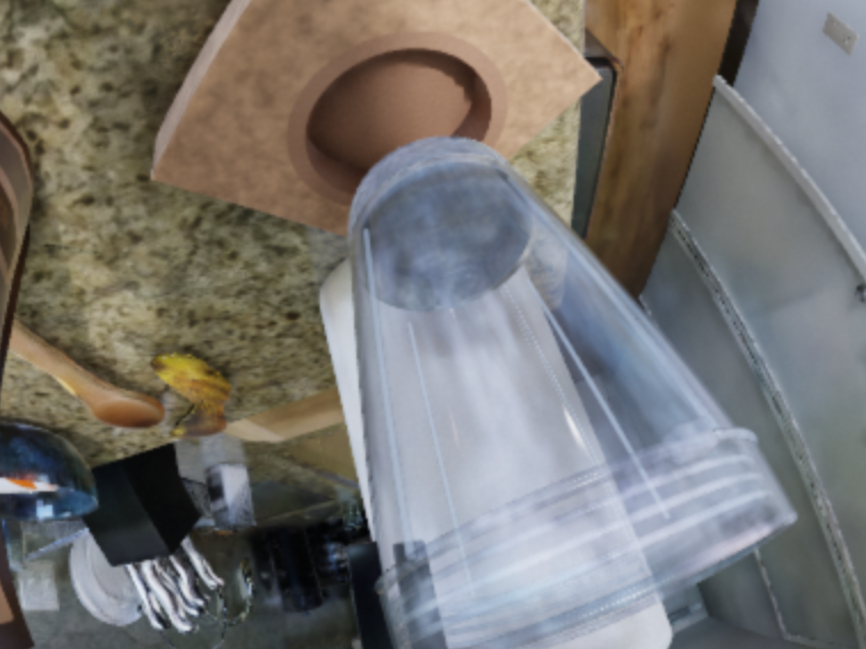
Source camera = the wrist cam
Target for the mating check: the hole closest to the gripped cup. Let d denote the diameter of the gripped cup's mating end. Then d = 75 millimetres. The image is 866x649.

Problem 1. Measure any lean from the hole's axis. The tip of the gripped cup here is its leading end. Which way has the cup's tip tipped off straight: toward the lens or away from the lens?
Away from the lens, by 14°.

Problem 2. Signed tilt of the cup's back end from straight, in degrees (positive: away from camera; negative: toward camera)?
-14°

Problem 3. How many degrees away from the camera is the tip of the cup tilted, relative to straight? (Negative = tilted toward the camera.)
14°

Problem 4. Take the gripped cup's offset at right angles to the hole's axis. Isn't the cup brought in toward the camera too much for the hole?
No

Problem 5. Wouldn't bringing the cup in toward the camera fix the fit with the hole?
Yes
